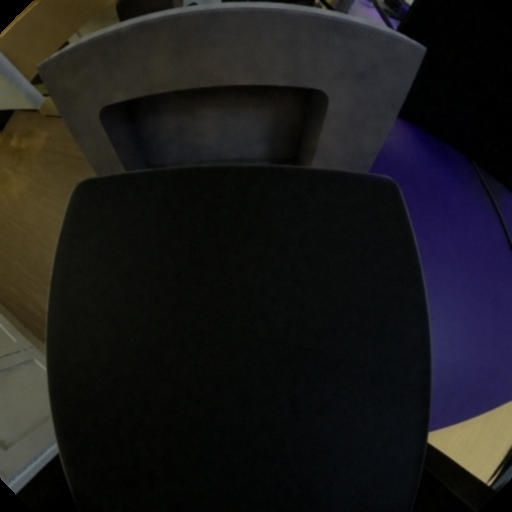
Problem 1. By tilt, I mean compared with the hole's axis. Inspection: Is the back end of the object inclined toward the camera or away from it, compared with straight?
The back end is inclined 6.5° away from the camera.
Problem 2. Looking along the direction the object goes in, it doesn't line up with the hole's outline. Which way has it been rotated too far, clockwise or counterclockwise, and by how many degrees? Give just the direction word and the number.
clockwise 1.9
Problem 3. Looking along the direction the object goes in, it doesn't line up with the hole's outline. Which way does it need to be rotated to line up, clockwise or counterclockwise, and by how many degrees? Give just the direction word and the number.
counterclockwise 1.9
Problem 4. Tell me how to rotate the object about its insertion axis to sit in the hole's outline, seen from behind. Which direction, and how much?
Counterclockwise, 1.9 degrees
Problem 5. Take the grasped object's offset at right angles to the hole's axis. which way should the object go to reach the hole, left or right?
left
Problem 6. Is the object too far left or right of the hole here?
right
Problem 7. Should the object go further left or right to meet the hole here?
left
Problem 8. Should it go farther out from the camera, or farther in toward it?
Farther out from the camera, 2.4 mm.
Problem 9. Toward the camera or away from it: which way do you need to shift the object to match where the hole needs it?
Away
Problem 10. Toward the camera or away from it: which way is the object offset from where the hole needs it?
Toward
